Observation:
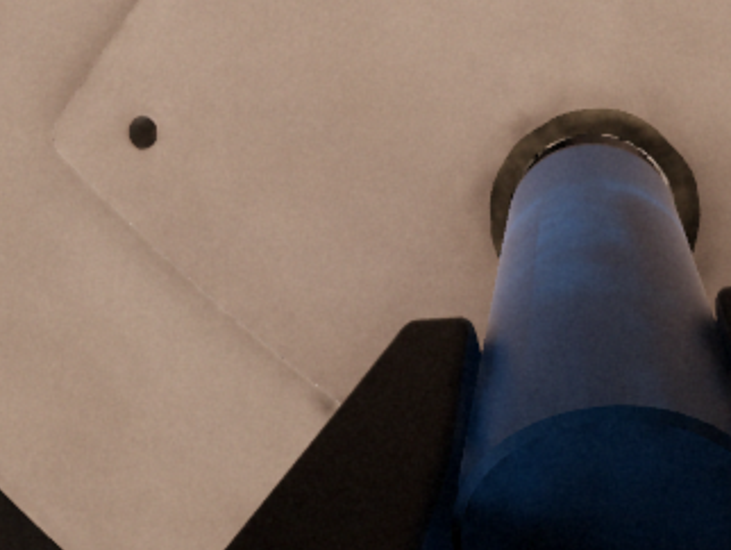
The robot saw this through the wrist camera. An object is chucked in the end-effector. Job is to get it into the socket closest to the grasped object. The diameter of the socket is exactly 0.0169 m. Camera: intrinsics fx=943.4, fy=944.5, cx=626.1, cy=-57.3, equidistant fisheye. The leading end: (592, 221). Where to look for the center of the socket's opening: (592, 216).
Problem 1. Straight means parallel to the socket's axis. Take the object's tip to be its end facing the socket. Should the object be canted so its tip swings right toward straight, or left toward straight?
Right
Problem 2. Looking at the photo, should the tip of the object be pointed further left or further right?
It should be pointed further right.
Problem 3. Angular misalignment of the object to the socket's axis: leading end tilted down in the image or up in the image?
Up
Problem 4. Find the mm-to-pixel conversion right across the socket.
9.8
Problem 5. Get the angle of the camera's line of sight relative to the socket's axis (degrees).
3.7
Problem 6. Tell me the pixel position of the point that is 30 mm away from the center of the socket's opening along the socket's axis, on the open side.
(589, 243)
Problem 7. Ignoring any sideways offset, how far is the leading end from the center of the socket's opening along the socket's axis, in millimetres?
Unclear from nearly end-on: about 1 to 12 mm. A side view would help.
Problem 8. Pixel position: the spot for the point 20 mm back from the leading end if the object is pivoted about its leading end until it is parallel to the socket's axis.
(590, 239)
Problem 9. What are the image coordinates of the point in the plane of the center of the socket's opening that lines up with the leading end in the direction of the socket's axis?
(592, 217)
